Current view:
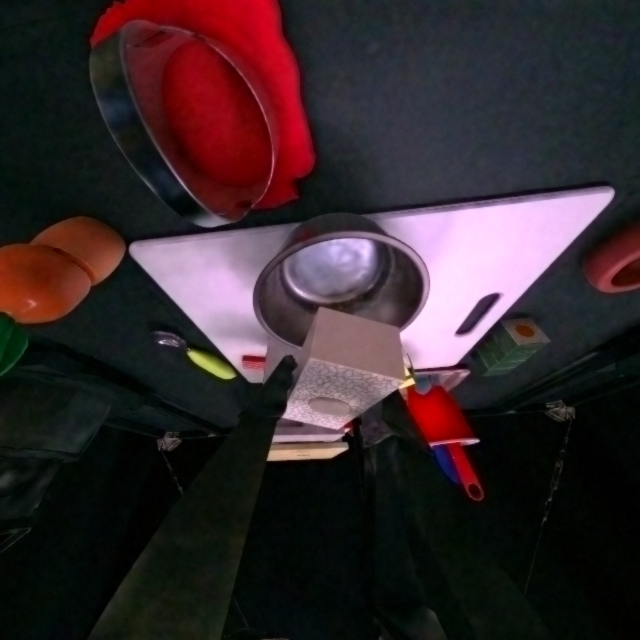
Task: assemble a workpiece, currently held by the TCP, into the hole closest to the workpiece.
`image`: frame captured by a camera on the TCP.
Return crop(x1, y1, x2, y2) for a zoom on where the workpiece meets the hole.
crop(170, 310, 420, 560)
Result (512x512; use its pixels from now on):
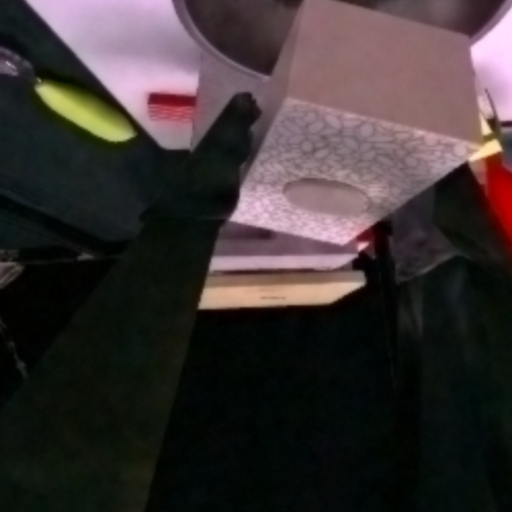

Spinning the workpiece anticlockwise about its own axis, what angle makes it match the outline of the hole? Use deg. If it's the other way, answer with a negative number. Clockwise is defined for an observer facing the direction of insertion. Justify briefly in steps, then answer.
Across its leading end, its midline runs from (234, 178) to (346, 204)
Matched to the hole, that would run from (232, 190) to (346, 192)
So it's rolled about 11° clockwise
=> 11

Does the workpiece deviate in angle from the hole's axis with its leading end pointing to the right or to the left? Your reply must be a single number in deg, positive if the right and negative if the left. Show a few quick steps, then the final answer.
Leading end at (291, 191)
50 mm back along its center line: (341, 115)
If it were straight, that would be at (341, 114)
The difference has a component of 0.6 px to the right
At about 4.76 px/mm, that's 0.6 / 4.76 = 0.1 mm
Its tail end leans asin(0.1 / 50) = 0° that way
=> 0

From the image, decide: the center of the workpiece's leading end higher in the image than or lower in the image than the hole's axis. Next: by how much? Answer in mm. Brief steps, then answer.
Leading end at (291, 191), hole at (240, 212)
Gap along the axis ≈ 90.3 mm
Pushed straight in, it lands at (250, 253)
Its miss has a component of 40.9 px toward the bottom of the picture
Scale that way ≈ 2.36 px/mm
Offset = 40.9 / 2.36 = 17.3 mm
=> Lower, 17.3 mm

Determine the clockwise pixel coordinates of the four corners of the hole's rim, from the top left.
(205, 186), (276, 187), (276, 238), (200, 239)

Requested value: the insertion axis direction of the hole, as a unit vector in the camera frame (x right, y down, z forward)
[-0.23, 0.62, 0.75]
